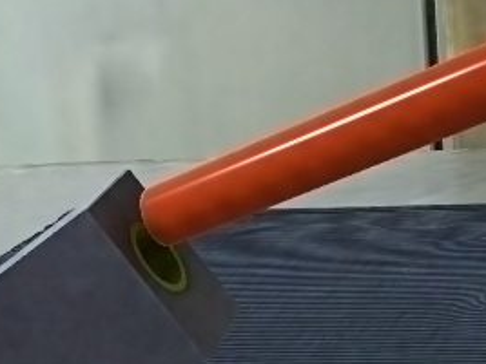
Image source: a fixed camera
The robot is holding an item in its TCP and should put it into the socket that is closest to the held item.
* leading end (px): [158, 217]
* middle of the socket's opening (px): [158, 256]
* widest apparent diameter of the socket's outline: 67 px
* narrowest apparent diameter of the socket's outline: 28 px
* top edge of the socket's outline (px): [139, 229]
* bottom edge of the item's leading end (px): [172, 245]
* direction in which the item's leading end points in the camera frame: [-0.81, 0.31, 0.50]
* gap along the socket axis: 3.6 mm
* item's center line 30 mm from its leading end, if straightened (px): [337, 85]
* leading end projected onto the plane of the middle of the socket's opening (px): [138, 231]
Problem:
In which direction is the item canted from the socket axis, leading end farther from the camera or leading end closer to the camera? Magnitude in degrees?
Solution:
farther, 7°
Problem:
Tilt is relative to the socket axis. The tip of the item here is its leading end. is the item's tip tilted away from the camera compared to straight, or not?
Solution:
yes
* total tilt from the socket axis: 14°
